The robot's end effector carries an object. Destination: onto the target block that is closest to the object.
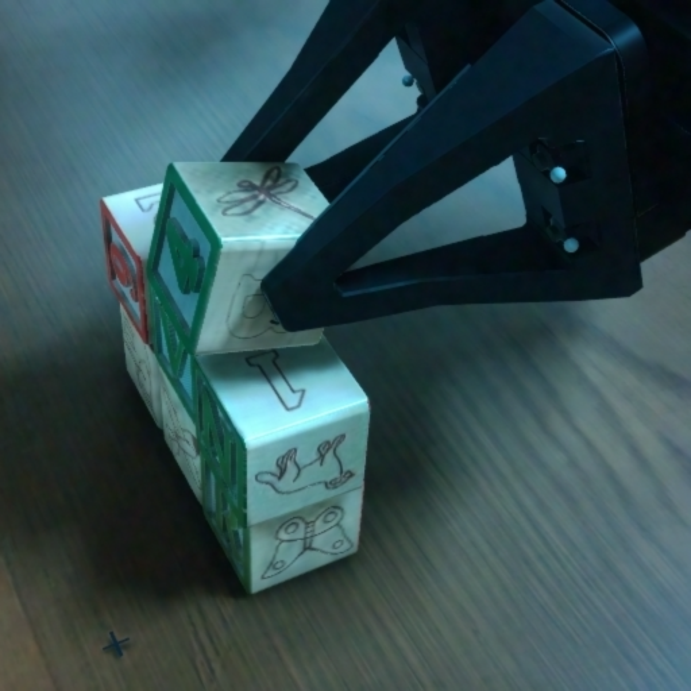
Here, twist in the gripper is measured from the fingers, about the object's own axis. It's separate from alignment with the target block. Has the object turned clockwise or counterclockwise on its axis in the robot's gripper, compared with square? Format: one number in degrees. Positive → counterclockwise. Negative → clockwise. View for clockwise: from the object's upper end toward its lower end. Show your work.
Across its lower end, its midline runs from (166,315) to (290,306)
Square in the fingers, that would run from (166,316) to (290,306)
So it's rolled about 1° clockwise
So: -1

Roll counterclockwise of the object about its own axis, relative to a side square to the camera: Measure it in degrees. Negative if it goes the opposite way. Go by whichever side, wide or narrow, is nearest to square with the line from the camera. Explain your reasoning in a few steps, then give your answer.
Across its lower end, its midline runs from (166,315) to (290,306)
Square to the camera, that would run from (163,293) to (295,329)
So it's rolled about 31° counterclockwise
So: 31

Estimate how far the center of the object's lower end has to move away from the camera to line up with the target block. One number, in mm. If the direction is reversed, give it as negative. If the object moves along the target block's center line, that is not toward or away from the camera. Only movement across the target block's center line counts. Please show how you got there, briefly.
Lower end at (230,311), target block at (280,376)
Gap along the axis ≈ 9.8 mm
Pushed straight on, it lands at (230,344)
Its miss has a component of 32.9 px farther from the camera
Scale that way ≈ 3.09 px/mm
Offset = 32.9 / 3.09 = 10.6 mm
So: -10.6

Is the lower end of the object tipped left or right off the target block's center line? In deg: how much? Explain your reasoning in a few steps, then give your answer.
Lower end at (230,311)
20 mm back along its center line: (250,236)
If it were straight, that would be at (228,238)
The difference has a component of 21.6 px right
At about 4.81 px/mm, that's 21.6 / 4.81 = 4.5 mm
Its upper end leans asin(4.5 / 20) = 13° that way, so its lower end points left
So: Left, 13°

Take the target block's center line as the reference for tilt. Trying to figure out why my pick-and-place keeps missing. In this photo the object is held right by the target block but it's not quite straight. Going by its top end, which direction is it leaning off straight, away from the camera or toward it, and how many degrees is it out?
Away from the camera, 5°

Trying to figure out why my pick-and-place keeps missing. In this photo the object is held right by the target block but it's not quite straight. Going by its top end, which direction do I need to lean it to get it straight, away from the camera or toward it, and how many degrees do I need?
Toward the camera, 5°
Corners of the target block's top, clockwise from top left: (191,354), (313,318), (371,400), (242,442)
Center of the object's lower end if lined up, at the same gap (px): (280,344)
